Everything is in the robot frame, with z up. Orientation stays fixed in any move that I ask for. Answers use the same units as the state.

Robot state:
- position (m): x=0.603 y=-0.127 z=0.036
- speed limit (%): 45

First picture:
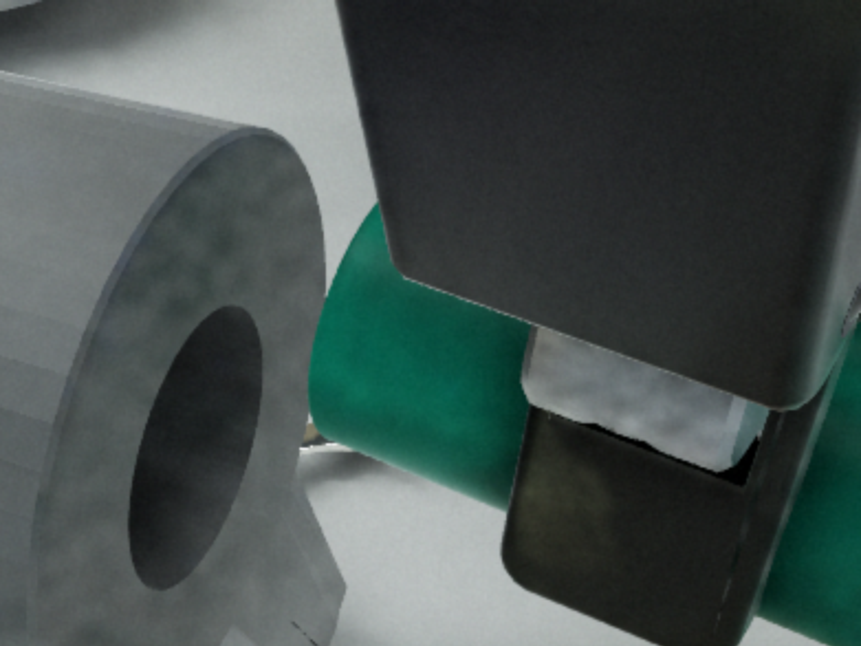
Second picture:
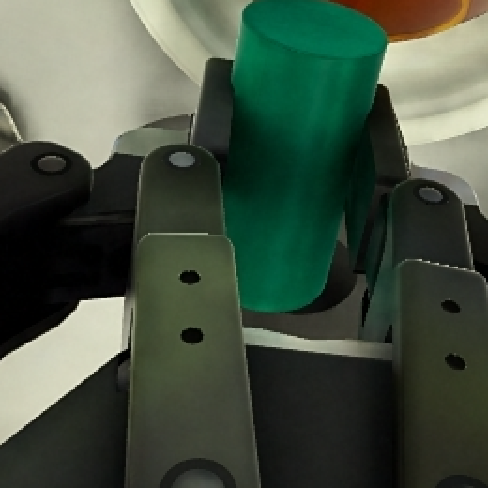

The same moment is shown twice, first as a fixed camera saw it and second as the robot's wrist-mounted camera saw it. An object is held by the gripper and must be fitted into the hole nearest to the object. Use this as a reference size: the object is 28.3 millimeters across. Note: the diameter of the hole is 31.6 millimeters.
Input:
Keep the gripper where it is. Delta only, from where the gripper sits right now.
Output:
x=0.000 y=0.000 z=0.000
